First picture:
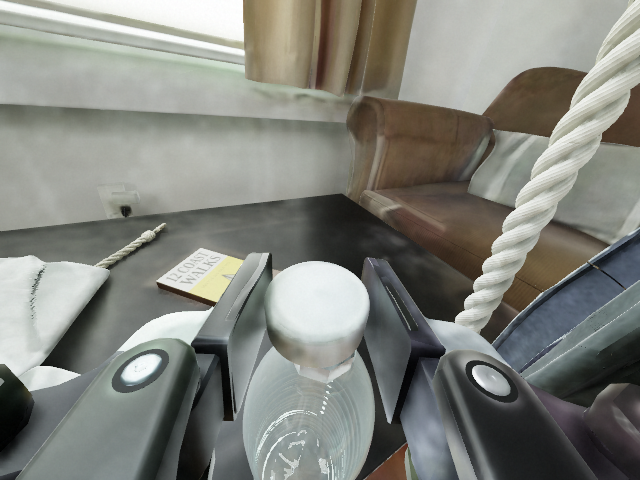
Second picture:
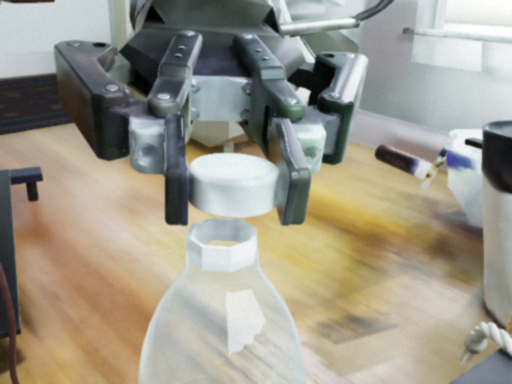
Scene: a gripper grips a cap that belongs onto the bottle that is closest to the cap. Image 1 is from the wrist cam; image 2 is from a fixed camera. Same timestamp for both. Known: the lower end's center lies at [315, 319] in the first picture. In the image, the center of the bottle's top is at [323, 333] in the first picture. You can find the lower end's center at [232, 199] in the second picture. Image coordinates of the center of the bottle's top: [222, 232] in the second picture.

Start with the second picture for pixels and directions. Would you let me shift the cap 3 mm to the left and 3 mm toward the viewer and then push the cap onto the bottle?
Not yet. Swing the cap's top 3.4 degrees to the left, pivoting on its lower end. Then make that move, and guide it straight on.
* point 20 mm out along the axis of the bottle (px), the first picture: [331, 293]
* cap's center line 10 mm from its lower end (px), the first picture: [317, 296]
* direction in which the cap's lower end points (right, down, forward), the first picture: [-0.05, 0.83, 0.56]
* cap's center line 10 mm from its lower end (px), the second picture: [234, 171]
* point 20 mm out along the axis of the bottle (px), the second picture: [221, 176]
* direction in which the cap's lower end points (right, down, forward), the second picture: [-0.08, 0.93, 0.36]
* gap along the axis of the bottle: 11 mm
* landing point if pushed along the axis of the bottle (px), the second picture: [232, 228]
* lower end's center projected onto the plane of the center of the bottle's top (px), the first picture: [312, 339]
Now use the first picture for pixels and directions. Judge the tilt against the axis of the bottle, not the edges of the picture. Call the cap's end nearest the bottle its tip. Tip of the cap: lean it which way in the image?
Left
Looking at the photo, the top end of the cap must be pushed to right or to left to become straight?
right
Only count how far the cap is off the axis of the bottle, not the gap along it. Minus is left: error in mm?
-3 mm
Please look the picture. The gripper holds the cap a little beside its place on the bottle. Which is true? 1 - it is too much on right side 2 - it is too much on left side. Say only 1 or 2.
2
